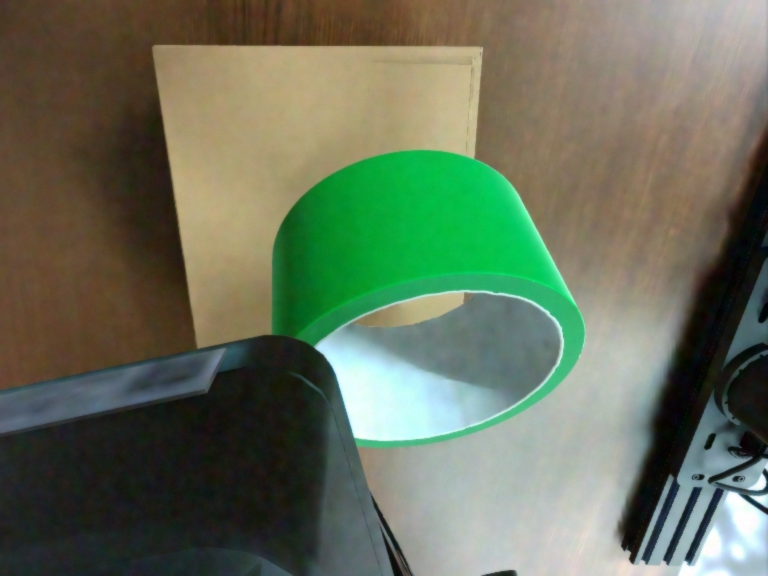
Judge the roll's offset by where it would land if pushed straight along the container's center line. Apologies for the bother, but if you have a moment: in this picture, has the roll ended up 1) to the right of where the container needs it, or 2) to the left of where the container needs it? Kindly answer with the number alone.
1

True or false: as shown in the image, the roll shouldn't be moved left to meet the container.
False

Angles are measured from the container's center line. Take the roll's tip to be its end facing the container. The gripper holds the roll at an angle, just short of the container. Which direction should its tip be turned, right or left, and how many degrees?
Right, 5 degrees

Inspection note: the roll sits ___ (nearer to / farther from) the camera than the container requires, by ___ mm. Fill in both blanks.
Nearer to, 23.1 mm

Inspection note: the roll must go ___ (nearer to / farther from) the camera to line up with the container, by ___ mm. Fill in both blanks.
Farther from, 23.1 mm

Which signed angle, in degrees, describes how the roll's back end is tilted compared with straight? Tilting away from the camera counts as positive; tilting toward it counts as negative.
+27°

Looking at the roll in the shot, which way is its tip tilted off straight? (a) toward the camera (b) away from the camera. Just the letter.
a

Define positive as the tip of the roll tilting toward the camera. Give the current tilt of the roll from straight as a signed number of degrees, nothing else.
27
